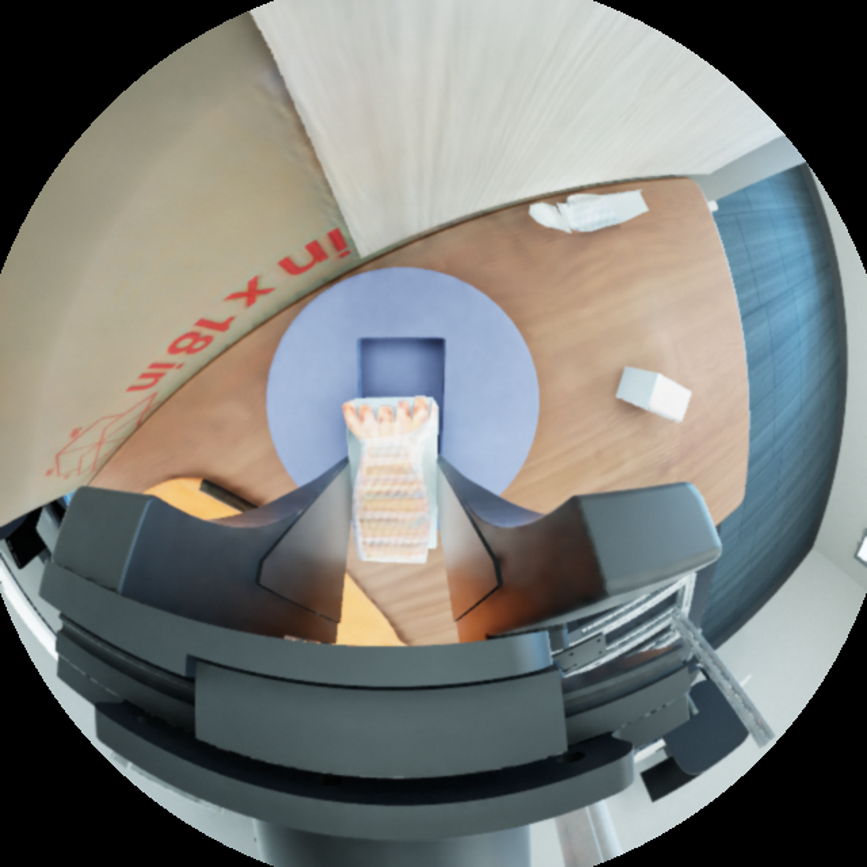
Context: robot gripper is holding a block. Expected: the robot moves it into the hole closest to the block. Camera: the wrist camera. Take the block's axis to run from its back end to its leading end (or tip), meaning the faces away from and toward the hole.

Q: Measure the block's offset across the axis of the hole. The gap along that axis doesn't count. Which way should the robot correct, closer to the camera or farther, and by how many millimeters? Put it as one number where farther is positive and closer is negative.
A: -25.5 mm
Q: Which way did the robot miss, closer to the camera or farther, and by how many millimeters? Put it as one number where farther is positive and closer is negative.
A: +25.5 mm
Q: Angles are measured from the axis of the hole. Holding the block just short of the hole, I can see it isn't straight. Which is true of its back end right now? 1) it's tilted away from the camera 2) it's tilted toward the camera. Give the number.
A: 2
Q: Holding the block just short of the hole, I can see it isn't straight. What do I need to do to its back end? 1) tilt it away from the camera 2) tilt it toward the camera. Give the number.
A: 1
